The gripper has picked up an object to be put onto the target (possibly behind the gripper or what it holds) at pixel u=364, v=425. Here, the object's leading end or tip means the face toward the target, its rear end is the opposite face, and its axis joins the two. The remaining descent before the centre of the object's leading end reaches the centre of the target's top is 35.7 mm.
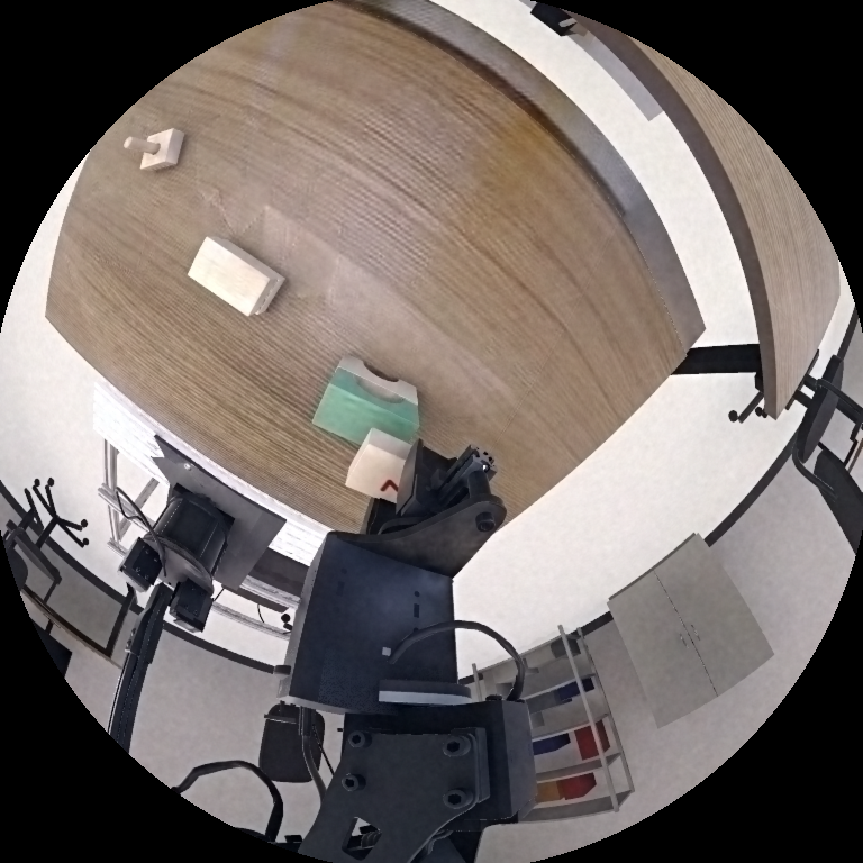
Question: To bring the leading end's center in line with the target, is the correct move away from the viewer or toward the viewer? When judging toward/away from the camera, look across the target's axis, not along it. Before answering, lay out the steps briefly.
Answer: Leading end at (412, 470), target at (364, 425)
Gap along the axis ≈ 35.7 mm
Pushed straight on, it lands at (409, 434)
Its miss has a component of 6.9 px away from the viewer
Scale that way ≈ 1.39 px/mm
Offset = 6.9 / 1.39 = 5.0 mm
So: toward

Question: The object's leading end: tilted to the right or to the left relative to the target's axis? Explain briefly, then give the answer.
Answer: Leading end at (412, 470)
10 mm back along its center line: (412, 483)
If it were straight, that would be at (413, 482)
The difference has a component of 1.0 px to the left
At about 1.99 px/mm, that's 1.0 / 1.99 = 0.5 mm
Its rear end leans asin(0.5 / 10) = 3° that way, so its leading end points to the right
So: right

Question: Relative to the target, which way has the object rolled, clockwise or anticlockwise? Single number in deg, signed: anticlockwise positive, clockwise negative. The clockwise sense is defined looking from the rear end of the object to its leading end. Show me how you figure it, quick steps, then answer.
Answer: Across its leading end, its midline runs from (360, 447) to (459, 490)
Matched to the target, that would run from (360, 447) to (458, 490)
So it's rolled about 0°
So: 0
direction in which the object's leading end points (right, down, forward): [-0.05, -0.54, 0.84]
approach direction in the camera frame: [-0.10, -0.53, 0.84]
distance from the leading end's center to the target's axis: 28.4 mm
